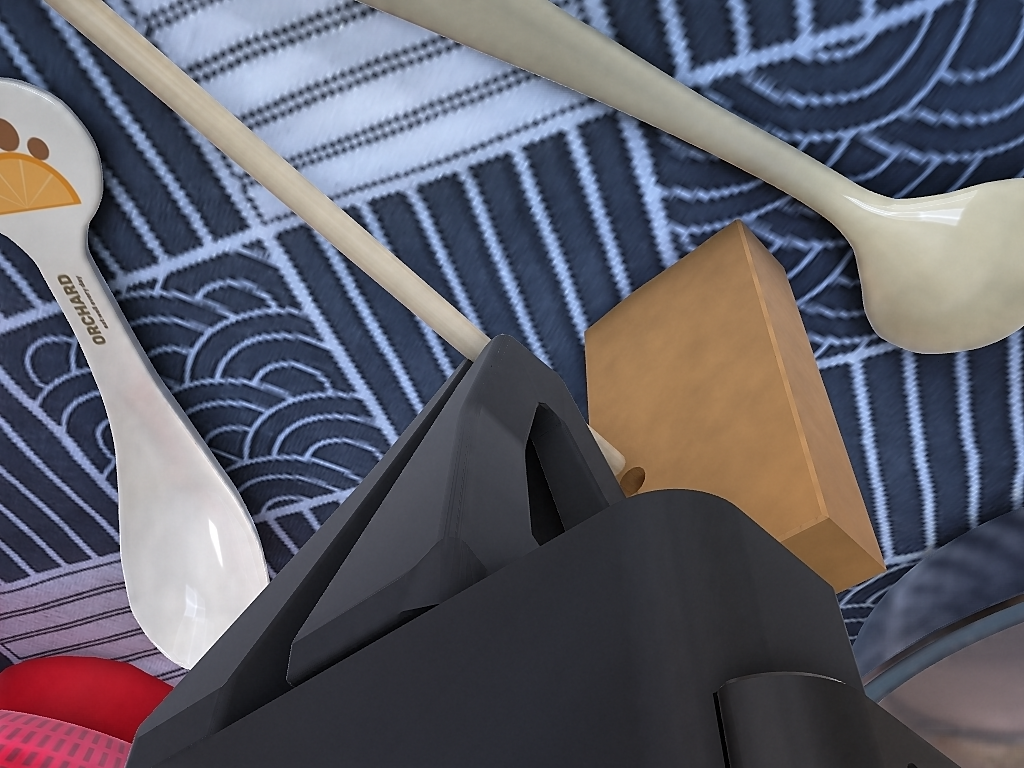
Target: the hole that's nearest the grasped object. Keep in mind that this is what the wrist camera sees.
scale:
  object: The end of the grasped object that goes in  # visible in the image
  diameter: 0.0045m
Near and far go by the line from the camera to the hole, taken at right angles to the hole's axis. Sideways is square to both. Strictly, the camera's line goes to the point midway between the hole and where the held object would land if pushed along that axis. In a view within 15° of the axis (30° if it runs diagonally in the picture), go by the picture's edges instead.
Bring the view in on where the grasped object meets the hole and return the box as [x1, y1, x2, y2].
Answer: [570, 440, 670, 540]
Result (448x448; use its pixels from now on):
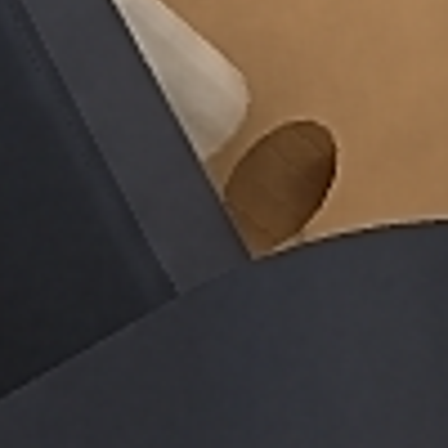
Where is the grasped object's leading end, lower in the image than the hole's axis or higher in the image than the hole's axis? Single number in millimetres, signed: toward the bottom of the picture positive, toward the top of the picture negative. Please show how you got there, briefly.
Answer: Leading end at (213,124), hole at (277,186)
Gap along the axis ≈ 4.0 mm
Pushed straight in, it lands at (280,178)
Its miss has a component of 8.1 px toward the top of the picture
Scale that way ≈ 25.86 px/mm
Offset = 8.1 / 25.86 = 0.3 mm
So: -0.3
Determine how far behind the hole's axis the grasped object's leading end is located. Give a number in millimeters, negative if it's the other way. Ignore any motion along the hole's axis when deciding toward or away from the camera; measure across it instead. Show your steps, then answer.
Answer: Leading end at (213,124), hole at (277,186)
Gap along the axis ≈ 4.0 mm
Pushed straight in, it lands at (280,178)
Its miss has a component of 2.0 px away from the viewer
Scale that way ≈ 15.72 px/mm
Offset = 2.0 / 15.72 = 0.1 mm
So: 0.1
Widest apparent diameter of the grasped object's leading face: 112 px
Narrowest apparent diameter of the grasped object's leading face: 61 px
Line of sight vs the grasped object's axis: 57°
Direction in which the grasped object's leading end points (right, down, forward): [0.69, 0.59, 0.42]
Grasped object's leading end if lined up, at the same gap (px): (210,132)
